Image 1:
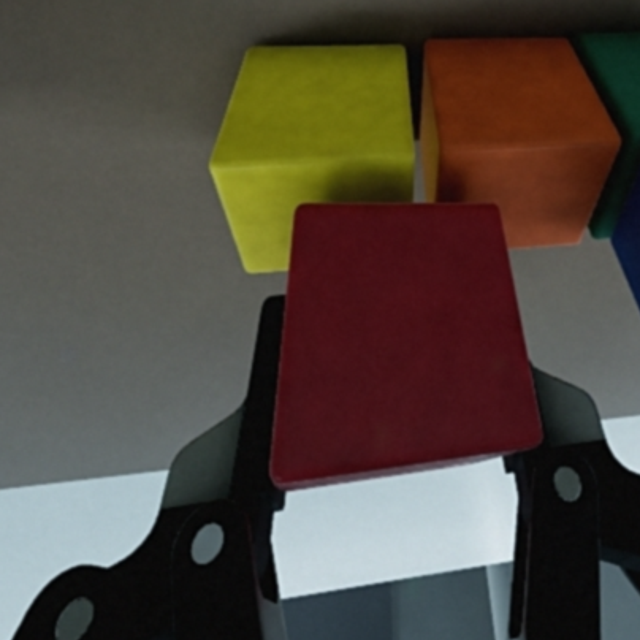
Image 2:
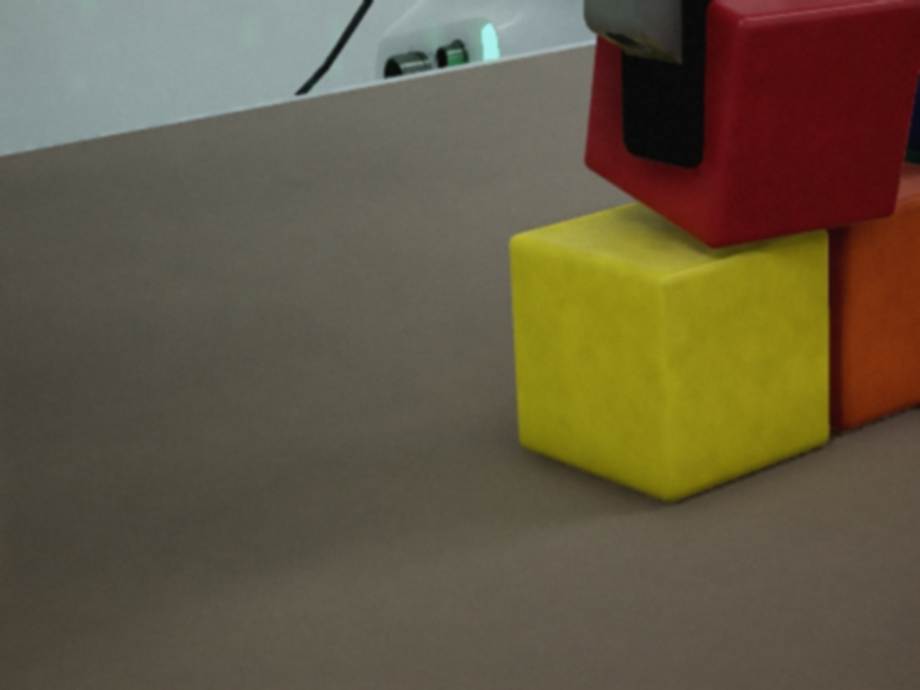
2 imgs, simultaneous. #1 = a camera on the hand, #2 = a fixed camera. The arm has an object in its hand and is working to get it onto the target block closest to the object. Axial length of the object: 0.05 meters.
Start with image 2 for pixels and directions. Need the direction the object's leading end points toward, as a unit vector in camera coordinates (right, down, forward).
[-0.07, 0.89, 0.44]

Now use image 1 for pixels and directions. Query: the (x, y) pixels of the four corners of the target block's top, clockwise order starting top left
[205, 166], [415, 156], [410, 263], [244, 276]

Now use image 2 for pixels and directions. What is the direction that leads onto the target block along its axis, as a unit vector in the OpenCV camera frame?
[0.06, 0.95, 0.31]

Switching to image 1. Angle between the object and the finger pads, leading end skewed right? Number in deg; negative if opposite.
0.1

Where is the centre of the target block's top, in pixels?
[322, 221]

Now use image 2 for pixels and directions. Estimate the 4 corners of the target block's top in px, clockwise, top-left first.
[505, 234], [670, 190], [831, 226], [663, 276]

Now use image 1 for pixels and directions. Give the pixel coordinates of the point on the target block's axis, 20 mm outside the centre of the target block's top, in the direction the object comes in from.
[316, 291]

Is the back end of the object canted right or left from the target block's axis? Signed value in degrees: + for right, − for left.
1.1

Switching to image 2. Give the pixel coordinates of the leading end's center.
[736, 193]

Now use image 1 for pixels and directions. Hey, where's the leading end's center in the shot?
[388, 241]

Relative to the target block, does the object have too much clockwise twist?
Yes.

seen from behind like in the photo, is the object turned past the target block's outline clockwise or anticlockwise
clockwise

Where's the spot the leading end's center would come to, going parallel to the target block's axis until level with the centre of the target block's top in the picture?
[387, 224]

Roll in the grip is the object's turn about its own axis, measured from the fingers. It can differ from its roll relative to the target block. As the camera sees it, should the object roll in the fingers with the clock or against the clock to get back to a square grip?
against the clock

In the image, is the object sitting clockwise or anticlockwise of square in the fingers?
clockwise

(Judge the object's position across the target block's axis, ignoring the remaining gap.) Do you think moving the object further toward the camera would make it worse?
No

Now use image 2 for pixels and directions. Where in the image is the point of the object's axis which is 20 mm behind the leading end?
[748, 106]

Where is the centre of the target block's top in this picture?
[667, 230]

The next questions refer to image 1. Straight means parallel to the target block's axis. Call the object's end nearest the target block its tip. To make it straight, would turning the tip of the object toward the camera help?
No

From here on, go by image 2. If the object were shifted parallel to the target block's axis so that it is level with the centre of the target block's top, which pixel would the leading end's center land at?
[736, 216]

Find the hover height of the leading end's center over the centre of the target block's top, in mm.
5.3 mm

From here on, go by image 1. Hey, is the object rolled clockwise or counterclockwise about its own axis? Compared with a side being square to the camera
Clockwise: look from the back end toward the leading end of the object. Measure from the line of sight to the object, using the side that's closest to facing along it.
clockwise

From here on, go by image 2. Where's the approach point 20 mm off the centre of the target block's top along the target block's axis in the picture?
[664, 139]

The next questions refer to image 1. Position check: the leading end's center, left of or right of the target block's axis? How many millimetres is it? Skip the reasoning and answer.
right, 17.9 mm

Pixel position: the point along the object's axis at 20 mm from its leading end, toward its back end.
[390, 319]

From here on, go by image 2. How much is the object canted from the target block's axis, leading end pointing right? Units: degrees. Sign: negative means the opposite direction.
-8.0

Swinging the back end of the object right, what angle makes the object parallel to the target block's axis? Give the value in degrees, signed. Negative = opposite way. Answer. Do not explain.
-8.0

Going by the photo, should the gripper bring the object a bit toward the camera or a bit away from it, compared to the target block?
A bit toward the camera, 9.9 mm.

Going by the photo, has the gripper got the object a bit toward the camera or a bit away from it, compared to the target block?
A bit away from the camera, 9.9 mm.

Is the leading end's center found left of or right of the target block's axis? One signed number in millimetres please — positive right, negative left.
15.1
